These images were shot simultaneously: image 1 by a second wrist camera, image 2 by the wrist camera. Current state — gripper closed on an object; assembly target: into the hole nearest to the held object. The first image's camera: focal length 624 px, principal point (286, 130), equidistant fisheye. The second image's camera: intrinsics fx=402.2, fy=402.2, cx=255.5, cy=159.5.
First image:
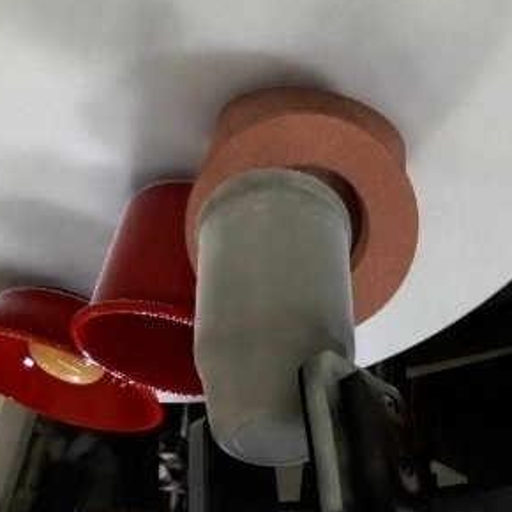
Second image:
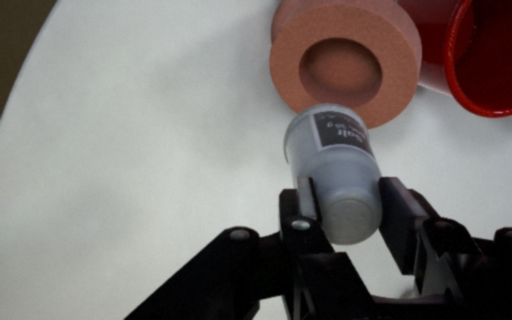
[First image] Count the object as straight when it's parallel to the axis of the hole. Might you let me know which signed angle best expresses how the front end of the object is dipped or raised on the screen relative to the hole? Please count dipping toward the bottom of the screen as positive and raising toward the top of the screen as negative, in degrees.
-27°

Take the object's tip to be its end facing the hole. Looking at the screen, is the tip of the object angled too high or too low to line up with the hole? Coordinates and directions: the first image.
Too high

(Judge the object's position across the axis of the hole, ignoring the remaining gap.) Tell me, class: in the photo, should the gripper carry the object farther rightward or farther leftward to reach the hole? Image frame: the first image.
It should carry it farther rightward.

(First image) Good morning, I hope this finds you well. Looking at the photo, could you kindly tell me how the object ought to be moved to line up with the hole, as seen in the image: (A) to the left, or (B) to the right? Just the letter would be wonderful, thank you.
B

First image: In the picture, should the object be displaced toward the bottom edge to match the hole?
Yes

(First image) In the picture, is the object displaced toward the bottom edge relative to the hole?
No
